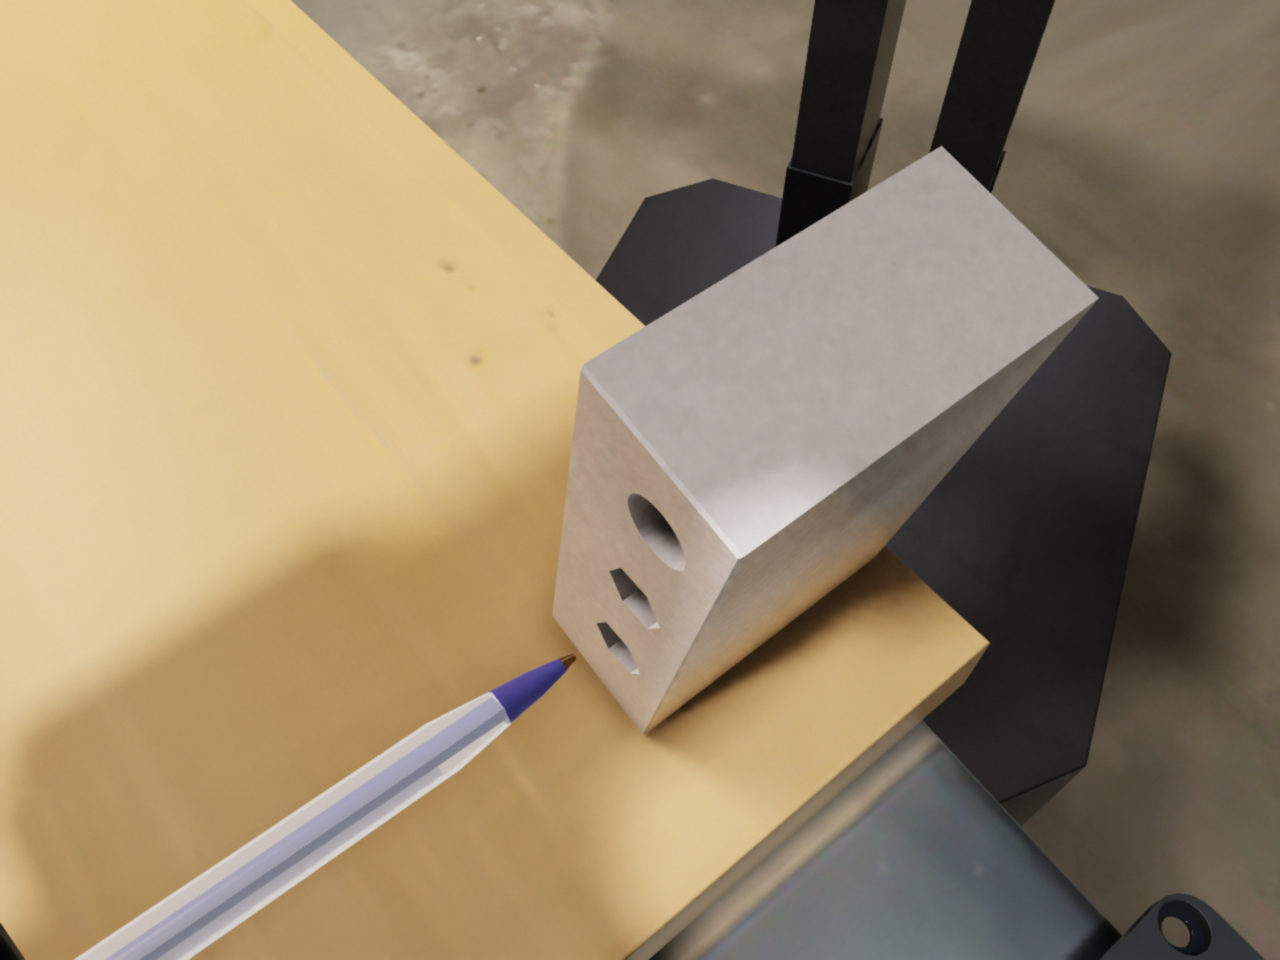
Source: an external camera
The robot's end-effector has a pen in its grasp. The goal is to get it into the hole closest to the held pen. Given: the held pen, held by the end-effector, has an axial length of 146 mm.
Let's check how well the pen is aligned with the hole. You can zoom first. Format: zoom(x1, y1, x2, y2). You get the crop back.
zoom(400, 460, 770, 830)
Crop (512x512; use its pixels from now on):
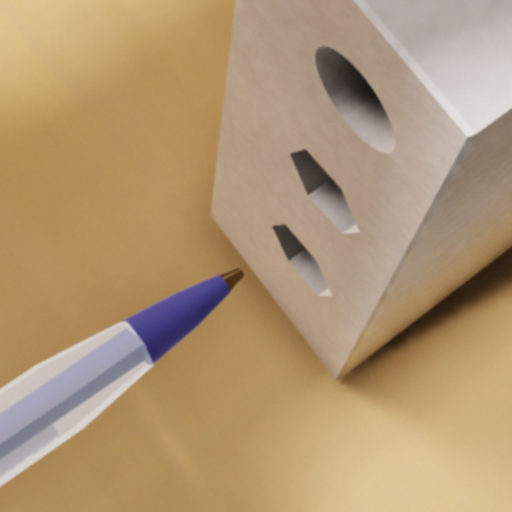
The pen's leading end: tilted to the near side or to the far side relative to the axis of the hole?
far side
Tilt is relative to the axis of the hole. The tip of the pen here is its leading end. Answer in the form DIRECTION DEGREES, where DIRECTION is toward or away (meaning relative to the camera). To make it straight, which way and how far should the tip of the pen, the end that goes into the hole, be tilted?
toward 4.4
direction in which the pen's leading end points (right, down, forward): [0.78, -0.48, 0.40]
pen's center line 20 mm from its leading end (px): (77, 384)
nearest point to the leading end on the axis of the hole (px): (240, 252)
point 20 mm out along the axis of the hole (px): (162, 307)
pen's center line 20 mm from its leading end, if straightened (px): (78, 389)
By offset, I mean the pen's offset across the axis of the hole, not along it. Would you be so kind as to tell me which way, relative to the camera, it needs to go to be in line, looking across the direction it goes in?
Toward the camera
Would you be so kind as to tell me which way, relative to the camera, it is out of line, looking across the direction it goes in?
Away from the camera
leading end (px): (242, 271)
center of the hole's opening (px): (324, 192)
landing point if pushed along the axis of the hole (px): (324, 212)
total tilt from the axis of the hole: 4.6°
